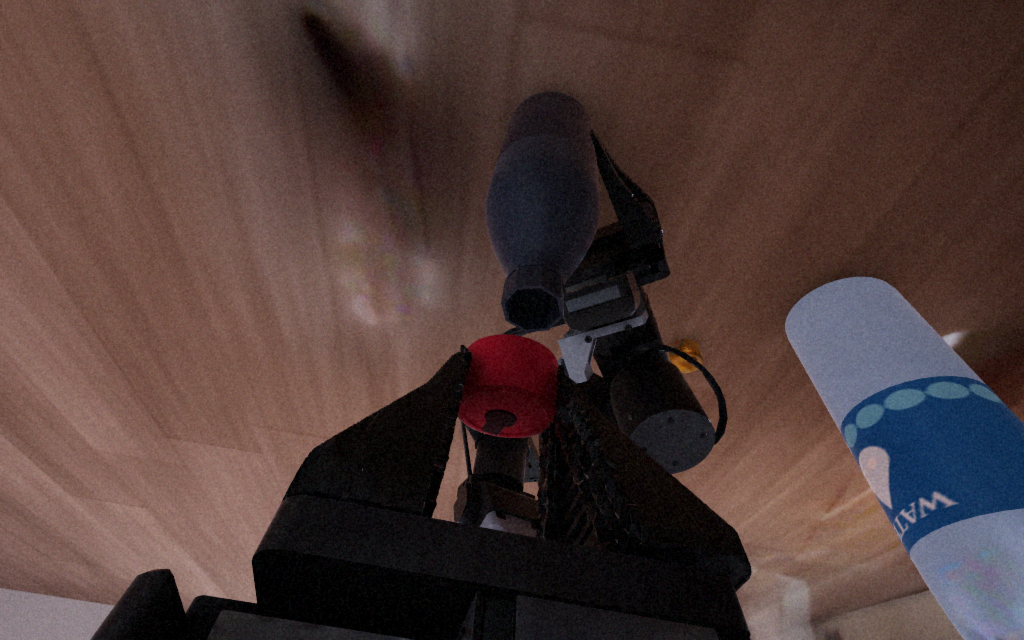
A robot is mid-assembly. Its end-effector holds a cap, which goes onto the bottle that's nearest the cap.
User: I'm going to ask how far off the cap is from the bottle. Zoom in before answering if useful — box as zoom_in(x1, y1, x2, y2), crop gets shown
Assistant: zoom_in(370, 190, 650, 470)
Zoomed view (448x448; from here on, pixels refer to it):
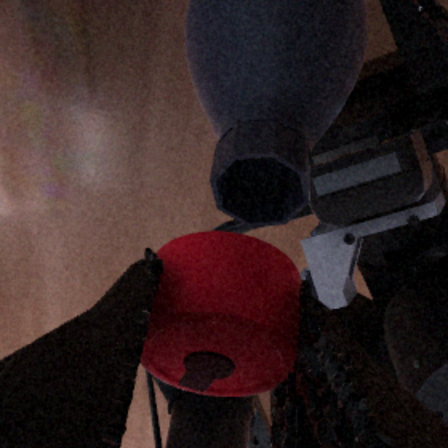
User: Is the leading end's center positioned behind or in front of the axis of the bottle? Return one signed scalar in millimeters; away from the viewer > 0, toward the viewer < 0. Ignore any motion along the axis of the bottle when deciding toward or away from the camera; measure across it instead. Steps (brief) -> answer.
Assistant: Leading end at (224, 279), bottle at (259, 191)
Gap along the axis ≈ 40.6 mm
Pushed straight on, it lands at (240, 158)
Its miss has a component of 30.7 px toward the viewer
Scale that way ≈ 3.02 px/mm
Offset = 30.7 / 3.02 = 10.2 mm
Final answer: -10.2
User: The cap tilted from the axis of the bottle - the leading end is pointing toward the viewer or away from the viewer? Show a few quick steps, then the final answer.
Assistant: If it were straight, the cap would be seen about 48° from end-on
It's seen about 54° from end-on
Its rear end leans 54 - 48 = 6° away from the viewer, so its leading end points toward the viewer
Final answer: Toward
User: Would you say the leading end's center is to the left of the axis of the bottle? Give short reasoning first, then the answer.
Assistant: Leading end at (224, 279), bottle at (259, 191)
Gap along the axis ≈ 40.6 mm
Pushed straight on, it lands at (240, 158)
Its miss has a component of 22.6 px to the left
Scale that way ≈ 3.93 px/mm
Offset = 22.6 / 3.93 = 5.8 mm
Final answer: Yes
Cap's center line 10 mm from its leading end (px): (219, 320)
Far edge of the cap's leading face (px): (221, 321)
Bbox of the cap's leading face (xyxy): [149, 229, 301, 321]
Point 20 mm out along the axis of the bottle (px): (254, 246)
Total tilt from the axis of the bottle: 6 degrees
